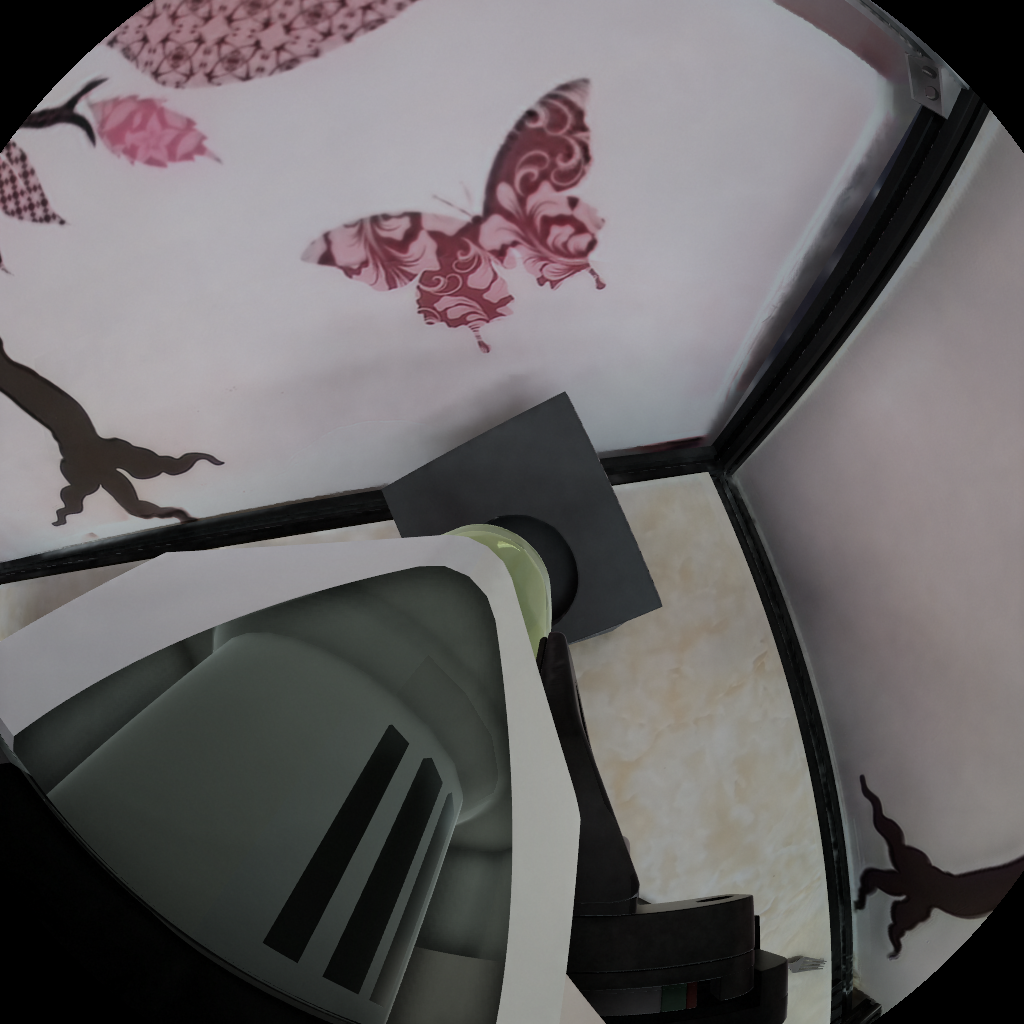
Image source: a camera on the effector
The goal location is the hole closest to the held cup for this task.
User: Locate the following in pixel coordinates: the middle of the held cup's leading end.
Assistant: [487, 584]

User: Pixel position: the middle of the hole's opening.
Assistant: [516, 576]

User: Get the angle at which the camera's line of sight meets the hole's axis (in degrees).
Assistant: 19

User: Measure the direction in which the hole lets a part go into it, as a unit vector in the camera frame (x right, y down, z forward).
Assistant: [0.25, -0.07, 0.97]

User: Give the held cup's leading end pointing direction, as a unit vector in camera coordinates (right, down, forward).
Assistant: [0.22, -0.27, 0.94]

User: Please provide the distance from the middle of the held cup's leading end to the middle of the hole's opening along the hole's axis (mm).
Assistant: 27.0

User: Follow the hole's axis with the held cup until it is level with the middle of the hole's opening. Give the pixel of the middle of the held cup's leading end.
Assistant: [502, 573]

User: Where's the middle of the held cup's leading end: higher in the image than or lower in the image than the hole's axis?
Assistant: Higher

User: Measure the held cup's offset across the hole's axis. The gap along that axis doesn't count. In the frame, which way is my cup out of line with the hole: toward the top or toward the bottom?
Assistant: top

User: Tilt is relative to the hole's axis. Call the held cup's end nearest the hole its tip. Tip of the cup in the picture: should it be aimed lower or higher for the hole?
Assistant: lower

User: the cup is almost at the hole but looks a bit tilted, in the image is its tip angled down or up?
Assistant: its tip is angled up.

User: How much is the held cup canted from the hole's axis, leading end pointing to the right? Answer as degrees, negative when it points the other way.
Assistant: -2

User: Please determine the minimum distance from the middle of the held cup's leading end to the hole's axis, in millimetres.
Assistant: 7.7
